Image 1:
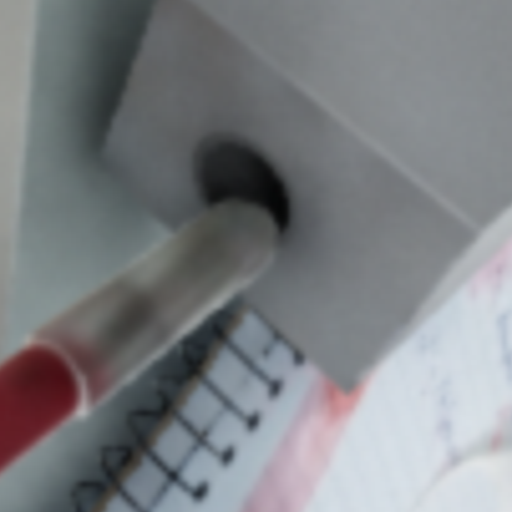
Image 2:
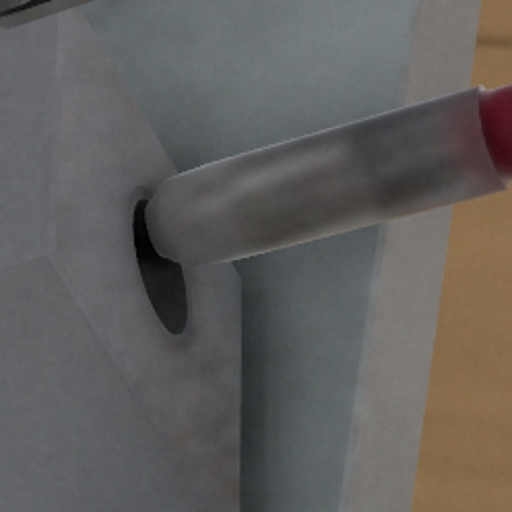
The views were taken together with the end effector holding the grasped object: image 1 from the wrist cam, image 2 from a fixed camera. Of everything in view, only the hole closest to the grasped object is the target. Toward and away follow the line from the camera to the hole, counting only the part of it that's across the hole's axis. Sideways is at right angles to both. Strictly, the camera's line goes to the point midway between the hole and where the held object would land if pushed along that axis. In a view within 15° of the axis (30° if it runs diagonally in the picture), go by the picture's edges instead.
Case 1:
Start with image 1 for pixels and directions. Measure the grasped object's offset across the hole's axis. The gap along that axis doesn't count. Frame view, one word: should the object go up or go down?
up
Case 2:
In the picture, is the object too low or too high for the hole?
It's too low in the picture.
